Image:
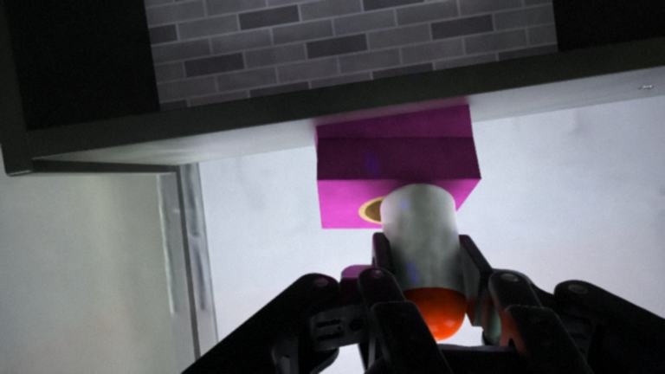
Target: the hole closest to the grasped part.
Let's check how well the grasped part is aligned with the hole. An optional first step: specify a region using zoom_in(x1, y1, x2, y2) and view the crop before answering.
zoom_in(290, 114, 550, 374)
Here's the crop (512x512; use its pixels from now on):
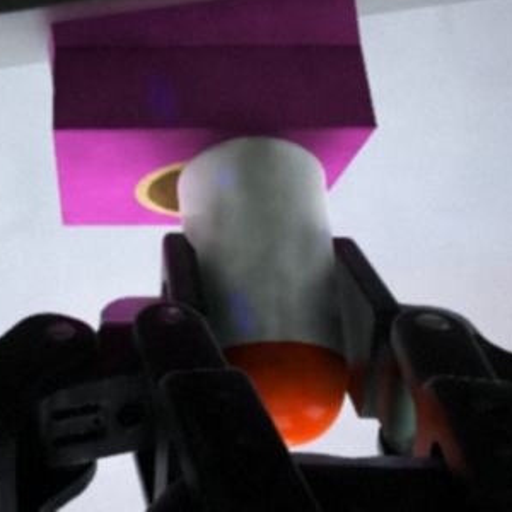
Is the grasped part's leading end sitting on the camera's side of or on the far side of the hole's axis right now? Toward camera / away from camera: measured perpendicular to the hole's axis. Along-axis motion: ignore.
Camera's side
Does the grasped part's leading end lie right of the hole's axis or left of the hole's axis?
Right
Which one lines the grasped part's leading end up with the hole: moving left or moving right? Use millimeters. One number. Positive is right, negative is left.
-8.8
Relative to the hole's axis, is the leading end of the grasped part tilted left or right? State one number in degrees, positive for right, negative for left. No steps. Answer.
0
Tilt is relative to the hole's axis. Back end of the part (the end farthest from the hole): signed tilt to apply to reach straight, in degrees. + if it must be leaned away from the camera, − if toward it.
11°
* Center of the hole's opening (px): (214, 190)
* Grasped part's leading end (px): (248, 174)
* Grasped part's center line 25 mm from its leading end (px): (259, 270)
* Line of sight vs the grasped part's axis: 56 degrees
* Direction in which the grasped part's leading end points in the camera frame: [0.04, -0.80, 0.60]
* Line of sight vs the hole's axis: 68 degrees
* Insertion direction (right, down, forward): [0.00, -0.90, 0.44]
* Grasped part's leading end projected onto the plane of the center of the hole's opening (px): (246, 149)
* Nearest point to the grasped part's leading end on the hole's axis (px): (216, 213)
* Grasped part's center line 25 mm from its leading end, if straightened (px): (260, 278)
